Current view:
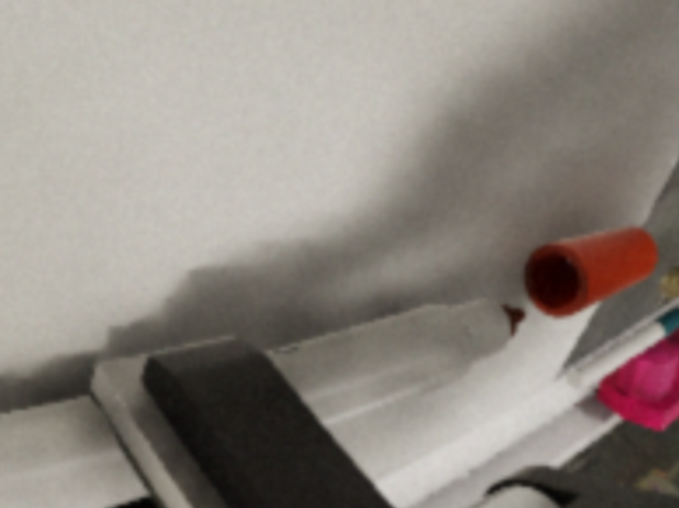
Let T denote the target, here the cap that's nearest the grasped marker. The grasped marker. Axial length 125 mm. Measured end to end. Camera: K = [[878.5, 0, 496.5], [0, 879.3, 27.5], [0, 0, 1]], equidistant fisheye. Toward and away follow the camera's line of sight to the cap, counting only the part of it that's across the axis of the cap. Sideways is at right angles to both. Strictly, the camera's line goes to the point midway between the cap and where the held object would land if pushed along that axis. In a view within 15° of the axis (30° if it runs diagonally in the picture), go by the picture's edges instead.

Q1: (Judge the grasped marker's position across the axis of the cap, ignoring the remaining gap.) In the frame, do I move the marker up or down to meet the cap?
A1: up

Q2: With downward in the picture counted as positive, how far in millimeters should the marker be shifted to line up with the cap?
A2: -4.1 mm

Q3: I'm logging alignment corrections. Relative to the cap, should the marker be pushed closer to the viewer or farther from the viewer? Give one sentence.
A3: It should be pushed closer to the viewer.
